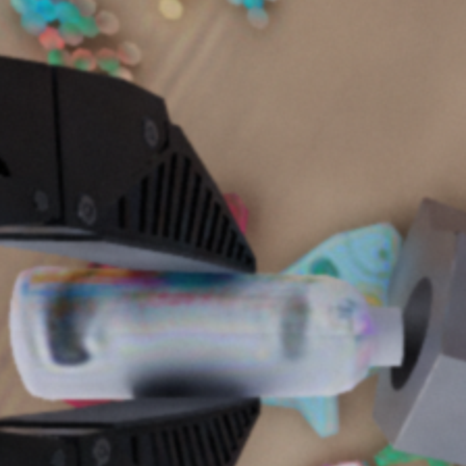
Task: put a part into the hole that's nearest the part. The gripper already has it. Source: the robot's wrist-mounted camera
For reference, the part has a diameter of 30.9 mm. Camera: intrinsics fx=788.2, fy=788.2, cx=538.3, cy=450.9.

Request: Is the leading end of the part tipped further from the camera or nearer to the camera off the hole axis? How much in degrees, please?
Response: Nearer, 5°

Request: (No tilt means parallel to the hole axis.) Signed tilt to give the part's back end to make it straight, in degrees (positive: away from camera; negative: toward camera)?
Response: -5°

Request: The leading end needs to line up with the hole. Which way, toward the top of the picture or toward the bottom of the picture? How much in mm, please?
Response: Up, 2 mm

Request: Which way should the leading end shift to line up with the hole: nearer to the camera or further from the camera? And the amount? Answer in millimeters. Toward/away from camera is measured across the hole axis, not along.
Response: Unclear from this view: somewhere between 1 mm further and 11 mm further. A closer look or another angle would help.
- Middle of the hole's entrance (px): [410, 333]
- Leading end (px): [399, 336]
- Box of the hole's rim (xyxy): [390, 276, 432, 390]
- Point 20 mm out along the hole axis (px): [337, 312]
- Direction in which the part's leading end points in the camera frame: [0.95, -0.04, 0.30]
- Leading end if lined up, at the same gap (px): [398, 330]
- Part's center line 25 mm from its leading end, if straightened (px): [305, 309]
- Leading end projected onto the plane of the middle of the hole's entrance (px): [411, 340]
